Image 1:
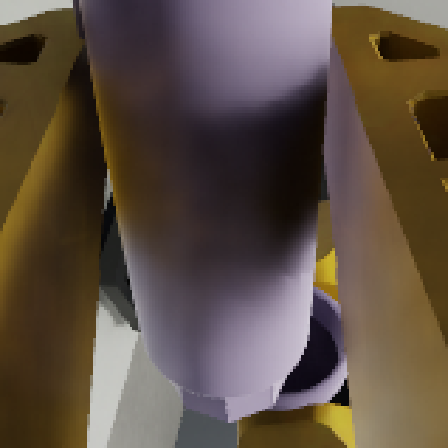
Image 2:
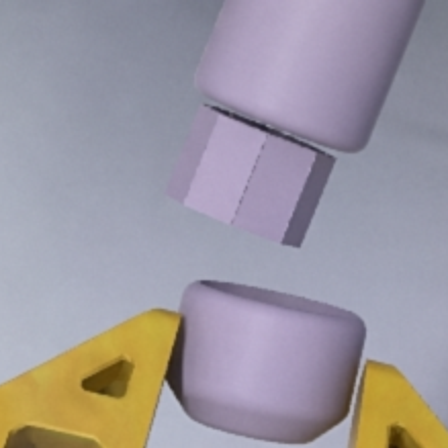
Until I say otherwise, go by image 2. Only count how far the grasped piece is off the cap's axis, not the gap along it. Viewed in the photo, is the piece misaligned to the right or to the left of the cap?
Left

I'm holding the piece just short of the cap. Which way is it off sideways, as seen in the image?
Left.

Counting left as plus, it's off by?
7 mm

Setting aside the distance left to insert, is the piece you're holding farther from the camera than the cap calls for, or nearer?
Farther

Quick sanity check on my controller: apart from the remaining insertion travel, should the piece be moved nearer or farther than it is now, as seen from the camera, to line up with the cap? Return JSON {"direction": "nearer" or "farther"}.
{"direction": "nearer"}

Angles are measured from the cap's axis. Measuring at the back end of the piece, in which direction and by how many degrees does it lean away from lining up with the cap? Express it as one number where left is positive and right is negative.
-9.7°

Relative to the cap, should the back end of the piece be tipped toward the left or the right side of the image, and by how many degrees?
Toward the left side, 9.7 degrees
